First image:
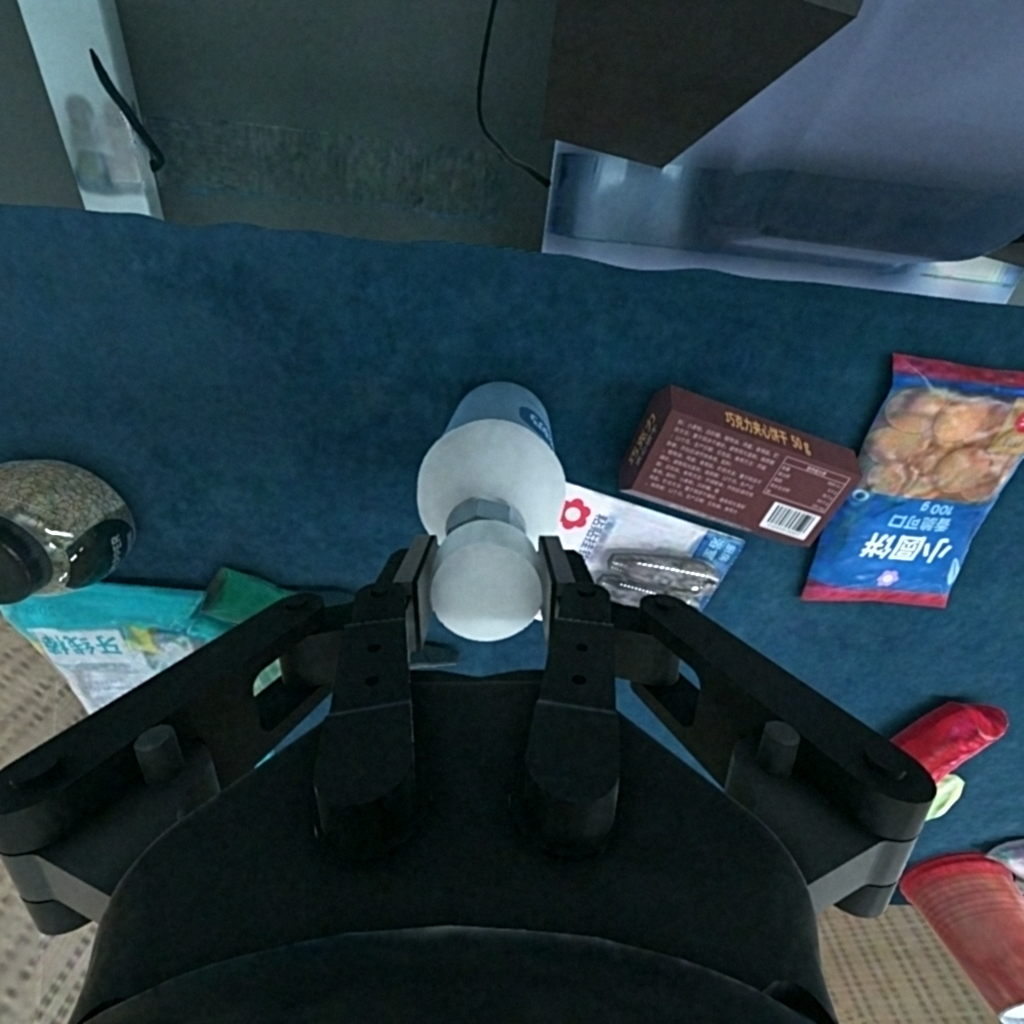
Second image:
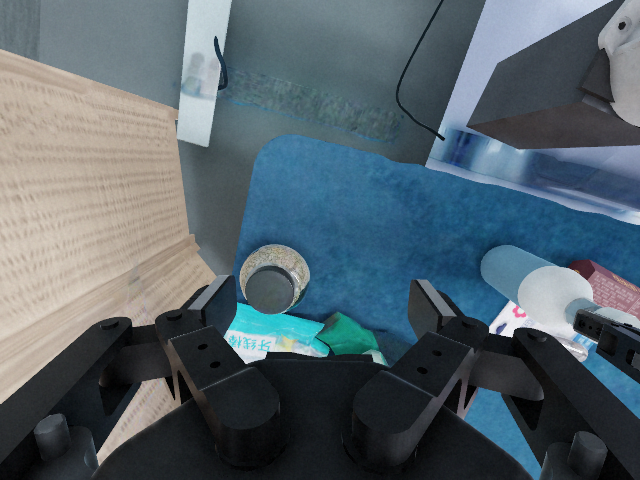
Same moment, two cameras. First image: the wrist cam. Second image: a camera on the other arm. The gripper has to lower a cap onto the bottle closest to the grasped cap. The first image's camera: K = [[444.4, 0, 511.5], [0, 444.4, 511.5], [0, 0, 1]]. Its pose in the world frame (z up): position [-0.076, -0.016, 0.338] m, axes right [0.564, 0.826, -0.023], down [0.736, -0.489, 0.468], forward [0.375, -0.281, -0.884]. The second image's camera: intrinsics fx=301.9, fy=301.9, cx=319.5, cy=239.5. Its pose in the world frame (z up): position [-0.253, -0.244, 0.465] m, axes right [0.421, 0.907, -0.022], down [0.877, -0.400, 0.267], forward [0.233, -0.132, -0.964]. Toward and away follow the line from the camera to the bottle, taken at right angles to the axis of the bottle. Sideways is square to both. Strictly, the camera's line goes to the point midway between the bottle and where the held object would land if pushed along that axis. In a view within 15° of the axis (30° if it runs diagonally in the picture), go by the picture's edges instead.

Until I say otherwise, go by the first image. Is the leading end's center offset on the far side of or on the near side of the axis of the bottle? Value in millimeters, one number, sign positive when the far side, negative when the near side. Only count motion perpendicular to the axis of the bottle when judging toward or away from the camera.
-0.5

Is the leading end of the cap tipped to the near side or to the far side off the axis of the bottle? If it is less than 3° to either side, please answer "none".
far side

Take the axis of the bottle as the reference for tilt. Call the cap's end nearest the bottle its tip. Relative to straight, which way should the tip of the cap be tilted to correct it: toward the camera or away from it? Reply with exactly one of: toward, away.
toward
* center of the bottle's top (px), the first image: [482, 552]
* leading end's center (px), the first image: [487, 568]
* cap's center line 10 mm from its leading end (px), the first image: [486, 583]
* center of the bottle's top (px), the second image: [591, 319]
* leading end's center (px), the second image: [604, 325]
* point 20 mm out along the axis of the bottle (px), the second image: [610, 331]
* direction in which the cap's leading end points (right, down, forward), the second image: [-0.06, -0.16, 0.98]
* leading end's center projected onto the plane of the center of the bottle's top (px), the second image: [594, 319]
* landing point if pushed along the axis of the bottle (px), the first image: [489, 551]
